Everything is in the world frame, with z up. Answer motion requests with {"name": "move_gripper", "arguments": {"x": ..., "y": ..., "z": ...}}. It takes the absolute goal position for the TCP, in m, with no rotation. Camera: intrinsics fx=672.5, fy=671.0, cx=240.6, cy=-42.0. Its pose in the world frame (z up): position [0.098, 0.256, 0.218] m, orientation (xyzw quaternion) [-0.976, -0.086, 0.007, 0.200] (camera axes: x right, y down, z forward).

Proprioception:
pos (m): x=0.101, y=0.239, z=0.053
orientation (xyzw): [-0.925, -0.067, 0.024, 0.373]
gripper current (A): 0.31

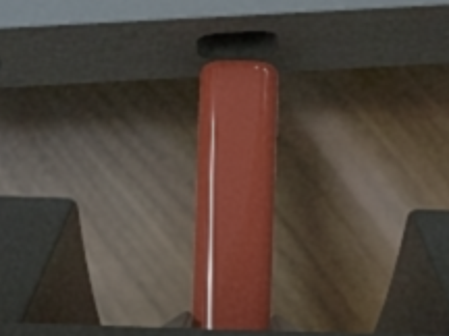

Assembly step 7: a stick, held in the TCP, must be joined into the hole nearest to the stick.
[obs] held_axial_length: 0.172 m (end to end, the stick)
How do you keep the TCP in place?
{"name": "move_gripper", "arguments": {"x": 0.101, "y": 0.239, "z": 0.053}}
